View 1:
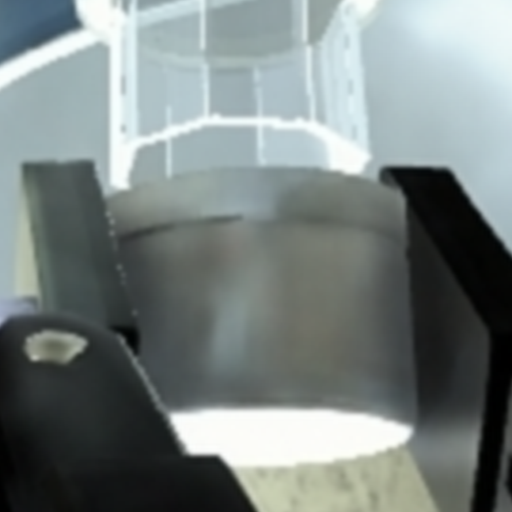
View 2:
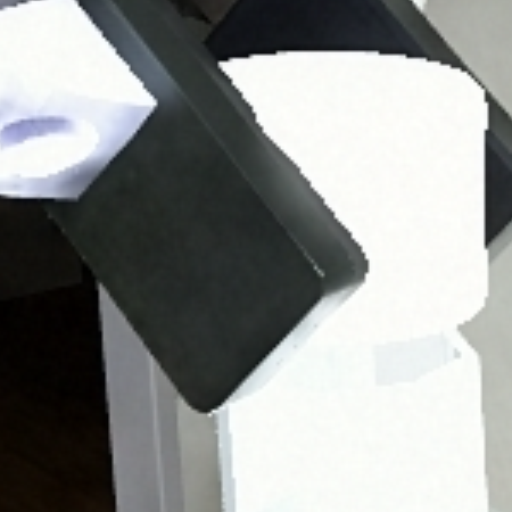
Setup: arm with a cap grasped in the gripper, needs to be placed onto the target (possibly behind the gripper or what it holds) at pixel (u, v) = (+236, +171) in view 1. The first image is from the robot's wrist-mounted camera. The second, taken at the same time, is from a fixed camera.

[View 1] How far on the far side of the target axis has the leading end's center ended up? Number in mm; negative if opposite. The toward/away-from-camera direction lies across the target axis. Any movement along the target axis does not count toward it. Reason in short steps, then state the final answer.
View 1: leading end at (242, 217), target at (236, 171)
View 2: leading end at (323, 294), target at (342, 353)
Let g be the gap along the axis, d the offset away from view 1's camera, and s the offset to the right in view 1
s ≈ 0.4 mm
In view 1 it looks 4.5 mm out along the axis: 0.92 g + 0.39 d = 4.5
In view 2 it looks -1.6 mm across the axis (right is positive): 0.92 d + 0.4 s = -1.6
Solving: g = 5.7 mm, d = -1.9 mm
Answer: -1.9
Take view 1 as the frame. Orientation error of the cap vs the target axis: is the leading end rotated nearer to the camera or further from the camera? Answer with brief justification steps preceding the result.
If it were straight, the cap would be seen about 68° from end-on
It's seen about 72° from end-on
Its rear end leans 72 - 68 = 4° further from the camera, so its leading end points nearer to the camera
Answer: Nearer
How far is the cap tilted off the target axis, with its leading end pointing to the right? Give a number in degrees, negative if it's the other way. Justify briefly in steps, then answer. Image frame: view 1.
Leading end at (242, 217)
20 mm back along its center line: (255, 423)
If it were straight, that would be at (251, 419)
The difference has a component of 3.7 px to the right
At about 10.82 px/mm, that's 3.7 / 10.82 = 0.3 mm
Its rear end leans asin(0.3 / 20) = 1° that way, so its leading end points to the left
Answer: -1
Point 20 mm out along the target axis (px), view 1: (244, 365)
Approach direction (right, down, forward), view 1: [0.02, -0.87, 0.49]
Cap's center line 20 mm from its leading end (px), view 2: (325, 95)
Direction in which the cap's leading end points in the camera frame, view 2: [0.00, 0.98, 0.19]
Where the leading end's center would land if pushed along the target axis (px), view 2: (326, 350)
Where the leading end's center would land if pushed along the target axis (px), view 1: (240, 163)
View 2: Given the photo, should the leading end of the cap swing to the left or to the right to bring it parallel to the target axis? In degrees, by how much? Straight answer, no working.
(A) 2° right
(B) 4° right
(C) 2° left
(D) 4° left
B
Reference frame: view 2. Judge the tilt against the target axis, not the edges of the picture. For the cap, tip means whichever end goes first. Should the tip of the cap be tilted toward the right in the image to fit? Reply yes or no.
yes
